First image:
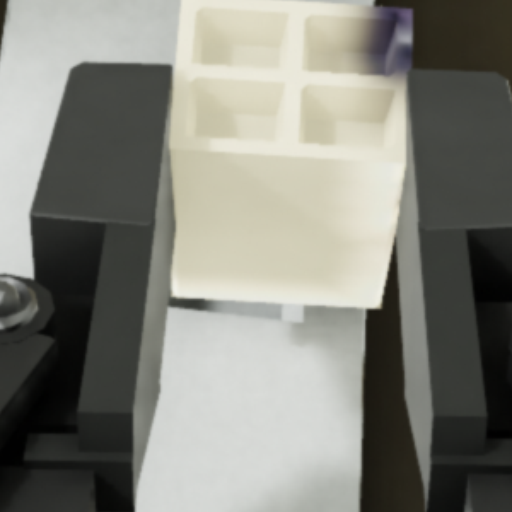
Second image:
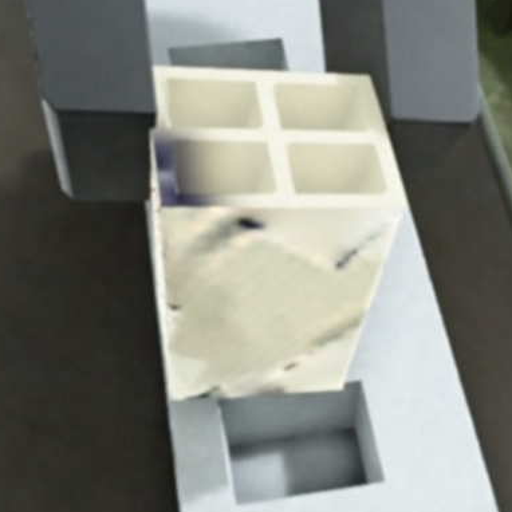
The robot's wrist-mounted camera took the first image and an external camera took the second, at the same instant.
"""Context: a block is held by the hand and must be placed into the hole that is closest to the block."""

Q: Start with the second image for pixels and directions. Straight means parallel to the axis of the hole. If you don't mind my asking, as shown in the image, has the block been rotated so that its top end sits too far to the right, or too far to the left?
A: Its top end sits 8° too far to the right.
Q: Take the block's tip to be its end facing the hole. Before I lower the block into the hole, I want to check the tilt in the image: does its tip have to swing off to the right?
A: Yes
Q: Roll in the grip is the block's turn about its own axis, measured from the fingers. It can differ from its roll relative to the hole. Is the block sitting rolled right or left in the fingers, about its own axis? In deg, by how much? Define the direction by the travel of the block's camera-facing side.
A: 1° left
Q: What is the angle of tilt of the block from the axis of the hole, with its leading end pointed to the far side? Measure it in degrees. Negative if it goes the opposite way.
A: 0
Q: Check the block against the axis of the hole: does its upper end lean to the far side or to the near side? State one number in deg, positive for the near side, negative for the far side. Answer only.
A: 0
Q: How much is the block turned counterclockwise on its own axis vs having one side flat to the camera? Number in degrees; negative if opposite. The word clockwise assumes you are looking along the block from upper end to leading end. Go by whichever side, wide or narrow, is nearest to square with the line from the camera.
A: 14
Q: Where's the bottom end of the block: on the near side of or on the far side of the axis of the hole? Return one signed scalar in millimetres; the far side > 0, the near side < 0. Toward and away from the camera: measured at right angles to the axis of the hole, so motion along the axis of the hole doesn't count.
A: 4.9
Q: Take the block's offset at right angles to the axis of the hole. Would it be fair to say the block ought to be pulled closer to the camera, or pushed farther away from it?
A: pulled
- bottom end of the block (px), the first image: (280, 230)
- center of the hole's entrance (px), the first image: (210, 241)
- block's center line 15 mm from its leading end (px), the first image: (288, 139)
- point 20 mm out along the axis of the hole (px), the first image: (247, 134)
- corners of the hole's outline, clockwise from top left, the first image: (119, 161), (309, 187), (302, 322), (105, 299)
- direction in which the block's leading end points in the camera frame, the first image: [-0.09, 0.49, 0.87]
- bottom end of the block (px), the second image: (250, 338)
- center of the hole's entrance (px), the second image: (299, 440)
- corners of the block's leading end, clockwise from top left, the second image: (157, 287), (320, 283), (343, 389), (170, 399)
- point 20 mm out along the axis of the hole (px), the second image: (298, 338)
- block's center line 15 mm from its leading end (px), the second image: (263, 229)
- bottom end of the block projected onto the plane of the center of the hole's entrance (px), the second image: (258, 407)
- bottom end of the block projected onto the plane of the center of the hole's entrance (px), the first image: (252, 299)
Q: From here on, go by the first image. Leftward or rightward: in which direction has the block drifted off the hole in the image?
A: Rightward
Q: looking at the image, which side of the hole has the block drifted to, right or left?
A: right
